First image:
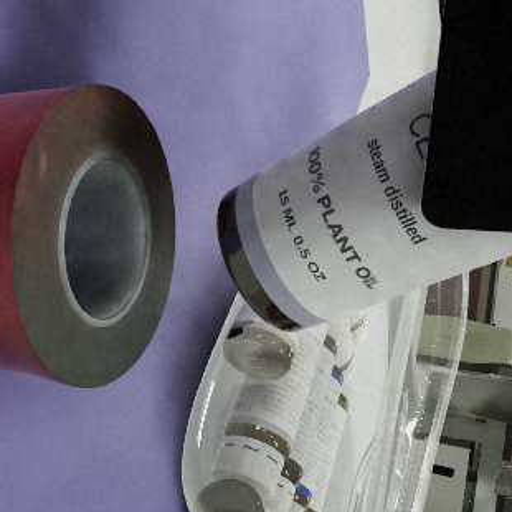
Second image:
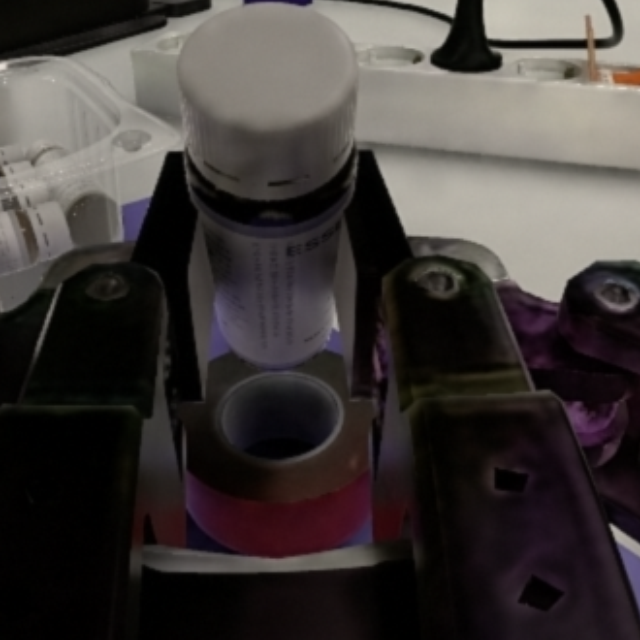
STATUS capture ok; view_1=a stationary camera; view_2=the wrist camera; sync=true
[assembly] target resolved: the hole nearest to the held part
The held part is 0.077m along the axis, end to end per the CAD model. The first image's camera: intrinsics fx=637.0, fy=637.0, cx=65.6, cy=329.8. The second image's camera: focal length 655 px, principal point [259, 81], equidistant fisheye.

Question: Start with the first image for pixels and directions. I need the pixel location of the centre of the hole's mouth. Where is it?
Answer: [109, 240]

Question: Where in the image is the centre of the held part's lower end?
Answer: [261, 261]

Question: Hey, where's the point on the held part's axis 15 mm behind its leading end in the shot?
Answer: [357, 216]

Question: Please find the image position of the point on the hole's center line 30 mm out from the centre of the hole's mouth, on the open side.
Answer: [284, 247]

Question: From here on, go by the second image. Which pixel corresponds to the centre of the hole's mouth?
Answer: [280, 414]

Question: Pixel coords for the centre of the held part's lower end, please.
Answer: [276, 322]

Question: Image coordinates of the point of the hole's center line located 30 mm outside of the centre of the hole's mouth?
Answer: [275, 316]

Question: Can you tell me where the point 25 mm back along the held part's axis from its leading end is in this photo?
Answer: [274, 268]

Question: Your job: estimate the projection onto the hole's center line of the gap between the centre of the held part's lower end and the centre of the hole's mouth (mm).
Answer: 26.6

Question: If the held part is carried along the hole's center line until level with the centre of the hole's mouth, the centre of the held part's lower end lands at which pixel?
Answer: [280, 407]

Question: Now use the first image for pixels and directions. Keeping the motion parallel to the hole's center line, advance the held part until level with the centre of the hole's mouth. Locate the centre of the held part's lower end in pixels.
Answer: [109, 253]

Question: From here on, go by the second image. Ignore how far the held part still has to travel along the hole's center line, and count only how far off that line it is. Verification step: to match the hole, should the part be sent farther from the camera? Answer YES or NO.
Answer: NO

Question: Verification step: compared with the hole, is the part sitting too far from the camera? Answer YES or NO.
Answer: YES

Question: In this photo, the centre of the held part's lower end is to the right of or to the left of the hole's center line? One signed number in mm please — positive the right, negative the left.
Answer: 0.2

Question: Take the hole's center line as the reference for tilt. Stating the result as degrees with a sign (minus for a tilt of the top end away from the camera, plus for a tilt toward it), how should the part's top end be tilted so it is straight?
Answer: -28°

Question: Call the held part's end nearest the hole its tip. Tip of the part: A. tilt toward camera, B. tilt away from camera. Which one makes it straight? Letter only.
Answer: A
